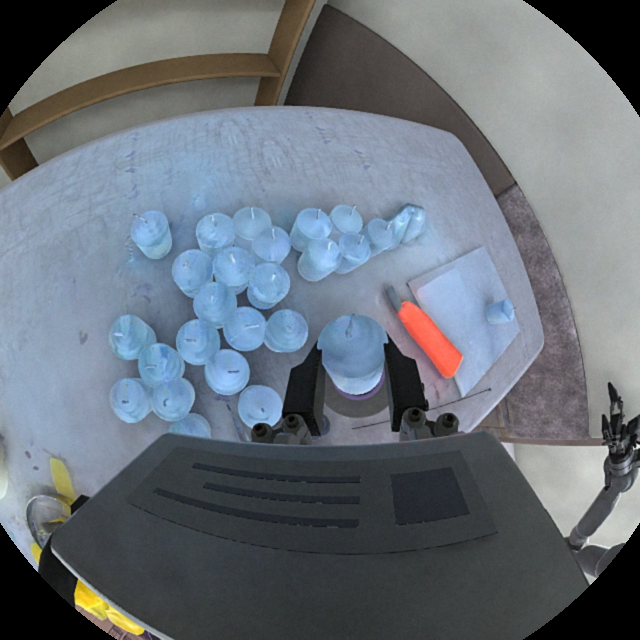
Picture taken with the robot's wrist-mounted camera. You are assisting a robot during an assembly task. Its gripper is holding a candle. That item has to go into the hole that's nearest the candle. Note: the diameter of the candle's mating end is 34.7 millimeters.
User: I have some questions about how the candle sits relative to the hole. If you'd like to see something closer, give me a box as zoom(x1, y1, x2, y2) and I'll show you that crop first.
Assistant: zoom(270, 310, 410, 450)
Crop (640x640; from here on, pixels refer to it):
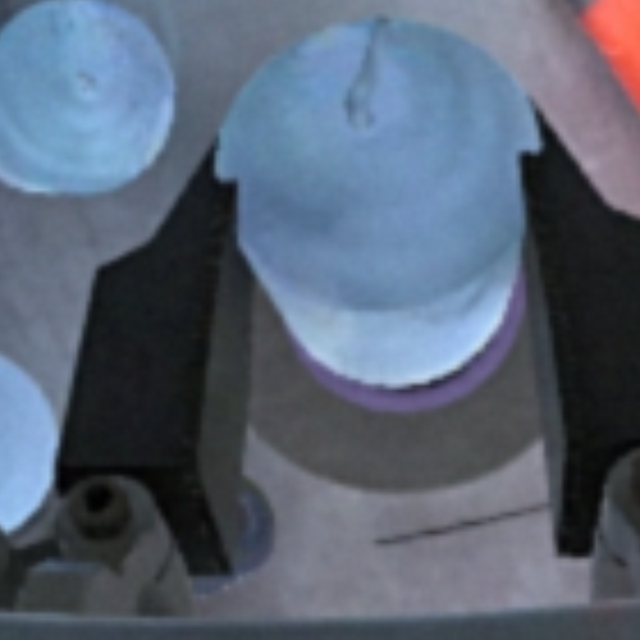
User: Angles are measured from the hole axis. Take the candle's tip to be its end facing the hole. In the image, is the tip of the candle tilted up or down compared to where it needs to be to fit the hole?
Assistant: down
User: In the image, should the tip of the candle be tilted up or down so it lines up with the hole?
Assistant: up
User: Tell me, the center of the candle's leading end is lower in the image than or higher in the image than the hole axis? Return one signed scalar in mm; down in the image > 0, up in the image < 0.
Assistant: 2.6
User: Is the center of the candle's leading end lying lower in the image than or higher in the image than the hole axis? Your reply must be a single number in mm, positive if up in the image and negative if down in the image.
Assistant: -2.6
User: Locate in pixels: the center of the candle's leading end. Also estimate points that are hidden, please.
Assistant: [395, 280]
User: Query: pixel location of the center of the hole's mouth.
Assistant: [402, 289]
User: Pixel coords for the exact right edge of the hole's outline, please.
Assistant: [505, 284]
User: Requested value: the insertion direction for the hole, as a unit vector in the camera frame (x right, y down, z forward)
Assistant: [0.19, 0.31, 0.93]
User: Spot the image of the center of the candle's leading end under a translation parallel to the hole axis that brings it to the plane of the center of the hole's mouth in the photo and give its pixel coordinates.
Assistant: [405, 303]
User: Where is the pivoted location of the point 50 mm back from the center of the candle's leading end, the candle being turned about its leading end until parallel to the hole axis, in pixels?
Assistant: [372, 222]
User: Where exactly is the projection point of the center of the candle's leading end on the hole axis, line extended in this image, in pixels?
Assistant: [391, 262]
